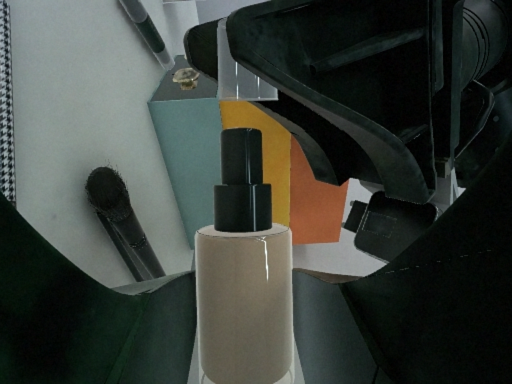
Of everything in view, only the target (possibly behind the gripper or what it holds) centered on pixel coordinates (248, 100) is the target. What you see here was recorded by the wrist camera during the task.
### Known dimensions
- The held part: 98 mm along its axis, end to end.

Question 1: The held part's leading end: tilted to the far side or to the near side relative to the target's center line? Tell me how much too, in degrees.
far side, 14 degrees
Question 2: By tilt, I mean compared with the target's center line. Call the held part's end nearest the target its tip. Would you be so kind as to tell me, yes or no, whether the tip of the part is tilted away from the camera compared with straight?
Yes
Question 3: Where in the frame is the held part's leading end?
(240, 130)
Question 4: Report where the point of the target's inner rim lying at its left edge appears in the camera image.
(219, 100)
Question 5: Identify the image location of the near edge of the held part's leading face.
(240, 126)
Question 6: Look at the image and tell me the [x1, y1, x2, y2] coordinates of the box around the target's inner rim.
[219, 99, 277, 100]
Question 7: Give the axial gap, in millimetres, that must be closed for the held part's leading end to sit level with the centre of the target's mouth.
11 mm
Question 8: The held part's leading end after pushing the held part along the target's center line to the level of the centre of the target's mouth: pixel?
(240, 100)
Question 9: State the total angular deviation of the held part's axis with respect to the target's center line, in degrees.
14 degrees
